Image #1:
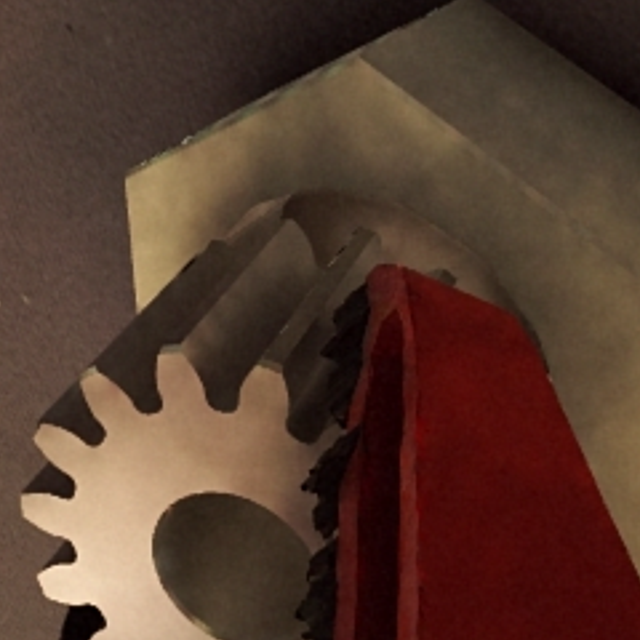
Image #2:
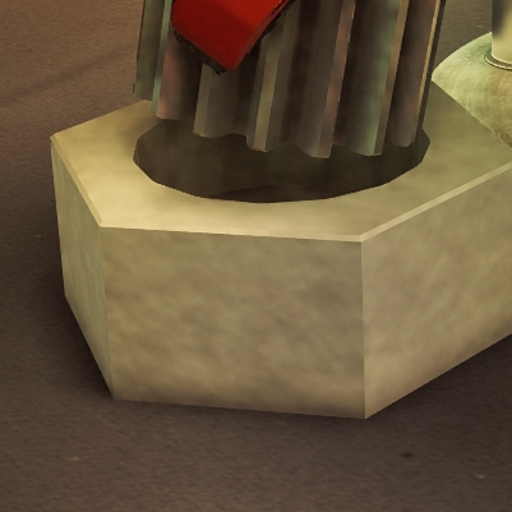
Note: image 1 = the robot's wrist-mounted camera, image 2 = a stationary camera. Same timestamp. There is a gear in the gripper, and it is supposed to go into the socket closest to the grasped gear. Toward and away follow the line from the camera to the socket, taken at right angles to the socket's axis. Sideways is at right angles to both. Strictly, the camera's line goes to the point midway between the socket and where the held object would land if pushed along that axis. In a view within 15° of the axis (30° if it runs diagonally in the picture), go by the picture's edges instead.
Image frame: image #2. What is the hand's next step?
Swing the gear's tail end 10.8° left and 2.6° toward the camera, pivoting on its leading end. Then push it straight in.
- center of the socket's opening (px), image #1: (365, 382)
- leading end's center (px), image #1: (334, 408)
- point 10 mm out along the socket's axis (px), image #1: (316, 431)
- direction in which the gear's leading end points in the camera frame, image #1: [0.36, -0.30, 0.88]
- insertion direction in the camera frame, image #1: [0.53, -0.28, 0.80]
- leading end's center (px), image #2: (277, 107)
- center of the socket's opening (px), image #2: (281, 145)
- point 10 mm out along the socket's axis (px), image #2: (278, 80)
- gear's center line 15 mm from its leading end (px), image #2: (292, 7)
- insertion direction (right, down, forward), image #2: [0.04, 0.90, 0.42]
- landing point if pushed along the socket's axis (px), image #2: (278, 145)
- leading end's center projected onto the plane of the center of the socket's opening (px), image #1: (362, 380)
